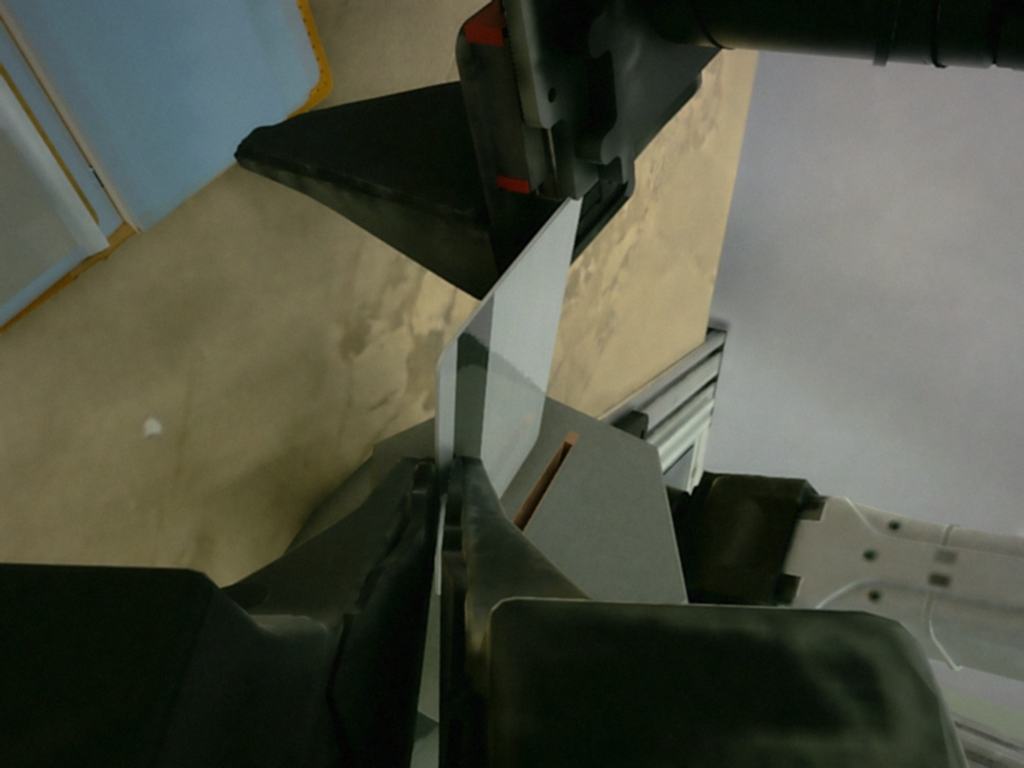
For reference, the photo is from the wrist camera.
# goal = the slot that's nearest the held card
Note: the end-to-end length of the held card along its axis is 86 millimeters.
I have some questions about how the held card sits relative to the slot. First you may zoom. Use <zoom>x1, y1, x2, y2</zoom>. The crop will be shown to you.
<zoom>210, 80, 770, 640</zoom>
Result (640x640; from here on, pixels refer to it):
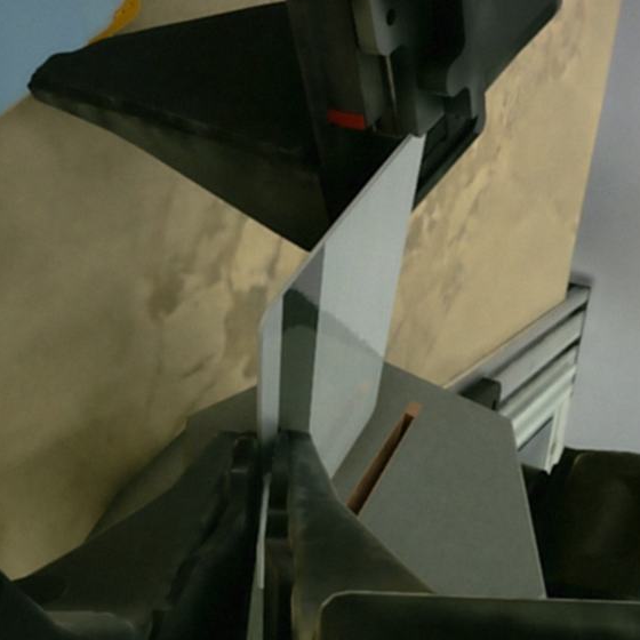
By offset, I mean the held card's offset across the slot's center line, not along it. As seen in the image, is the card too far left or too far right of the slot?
Too far left
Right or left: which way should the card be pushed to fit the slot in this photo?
It should be pushed to the right.
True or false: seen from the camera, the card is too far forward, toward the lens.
True
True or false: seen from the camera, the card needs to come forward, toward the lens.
False
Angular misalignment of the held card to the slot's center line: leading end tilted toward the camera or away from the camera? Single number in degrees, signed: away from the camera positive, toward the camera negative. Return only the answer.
-1.2
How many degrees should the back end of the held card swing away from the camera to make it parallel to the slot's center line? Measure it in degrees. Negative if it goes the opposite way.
-1.2
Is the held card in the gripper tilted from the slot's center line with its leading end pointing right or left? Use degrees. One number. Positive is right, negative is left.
0.6
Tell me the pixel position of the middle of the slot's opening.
(357, 500)
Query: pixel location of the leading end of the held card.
(320, 493)
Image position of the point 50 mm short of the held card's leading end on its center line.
(336, 354)
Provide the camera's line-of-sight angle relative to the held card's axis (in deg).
30.4°
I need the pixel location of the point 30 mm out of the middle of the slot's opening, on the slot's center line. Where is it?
(371, 429)
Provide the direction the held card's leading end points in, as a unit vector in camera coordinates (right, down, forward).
[-0.08, 0.64, 0.77]
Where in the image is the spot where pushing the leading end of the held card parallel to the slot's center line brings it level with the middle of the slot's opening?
(318, 504)
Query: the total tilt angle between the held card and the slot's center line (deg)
1.3°
